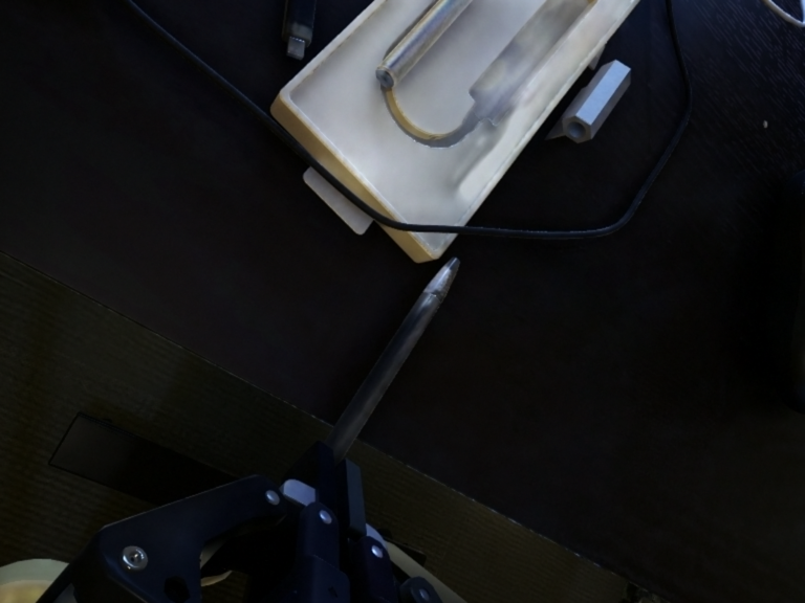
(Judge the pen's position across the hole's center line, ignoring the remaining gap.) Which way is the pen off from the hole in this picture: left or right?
left
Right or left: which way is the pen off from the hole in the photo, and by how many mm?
Left, 9.4 mm
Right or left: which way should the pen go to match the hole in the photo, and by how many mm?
Right, 9.4 mm
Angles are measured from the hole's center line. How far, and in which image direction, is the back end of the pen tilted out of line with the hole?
3° to the right
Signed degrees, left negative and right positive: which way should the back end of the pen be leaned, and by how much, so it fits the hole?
-3°
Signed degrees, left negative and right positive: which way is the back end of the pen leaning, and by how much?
+3°
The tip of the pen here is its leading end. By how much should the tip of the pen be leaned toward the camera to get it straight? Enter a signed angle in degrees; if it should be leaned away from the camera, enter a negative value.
2°
